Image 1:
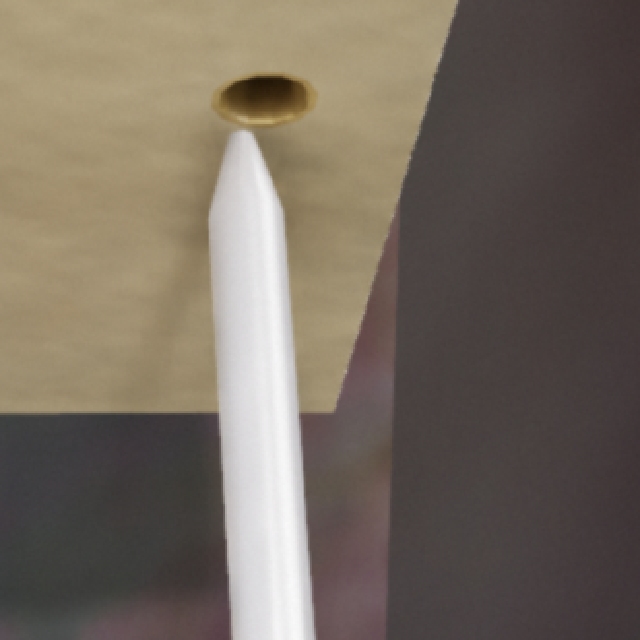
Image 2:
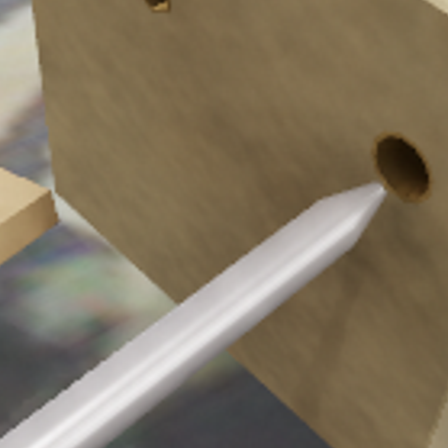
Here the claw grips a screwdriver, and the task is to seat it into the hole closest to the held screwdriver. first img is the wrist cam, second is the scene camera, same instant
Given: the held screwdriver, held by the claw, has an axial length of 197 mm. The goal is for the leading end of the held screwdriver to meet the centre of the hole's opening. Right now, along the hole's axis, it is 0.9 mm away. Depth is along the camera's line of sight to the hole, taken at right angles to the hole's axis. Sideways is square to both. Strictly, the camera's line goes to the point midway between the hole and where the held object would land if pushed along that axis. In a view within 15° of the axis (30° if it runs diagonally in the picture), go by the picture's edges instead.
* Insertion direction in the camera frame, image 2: [0.66, -0.46, 0.59]
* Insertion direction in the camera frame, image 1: [-0.05, -0.81, 0.58]
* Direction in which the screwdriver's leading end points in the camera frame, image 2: [0.66, -0.52, 0.55]
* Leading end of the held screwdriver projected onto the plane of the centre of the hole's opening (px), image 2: (384, 185)
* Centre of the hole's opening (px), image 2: (401, 167)

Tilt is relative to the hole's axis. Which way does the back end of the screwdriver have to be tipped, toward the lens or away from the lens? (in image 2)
Toward the lens
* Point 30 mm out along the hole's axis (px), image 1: (290, 512)
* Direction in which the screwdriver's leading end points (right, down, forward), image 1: [-0.06, -0.85, 0.53]
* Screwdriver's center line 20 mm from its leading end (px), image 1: (257, 408)
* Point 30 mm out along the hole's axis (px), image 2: (131, 351)
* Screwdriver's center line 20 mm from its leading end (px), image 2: (216, 315)
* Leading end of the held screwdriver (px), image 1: (240, 136)

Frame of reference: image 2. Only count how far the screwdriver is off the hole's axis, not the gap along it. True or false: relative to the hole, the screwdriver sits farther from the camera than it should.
True

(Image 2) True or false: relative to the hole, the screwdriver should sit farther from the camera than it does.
False
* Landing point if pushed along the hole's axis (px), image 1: (240, 125)
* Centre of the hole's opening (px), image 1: (264, 100)

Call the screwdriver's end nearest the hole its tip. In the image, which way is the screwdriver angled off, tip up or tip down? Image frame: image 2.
Tip up

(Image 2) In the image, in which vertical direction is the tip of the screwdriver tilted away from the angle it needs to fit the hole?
Up
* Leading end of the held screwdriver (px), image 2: (378, 190)

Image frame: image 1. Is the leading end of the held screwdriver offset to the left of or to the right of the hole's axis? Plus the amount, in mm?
2 mm left

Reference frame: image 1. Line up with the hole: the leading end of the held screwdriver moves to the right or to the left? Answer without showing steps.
Right
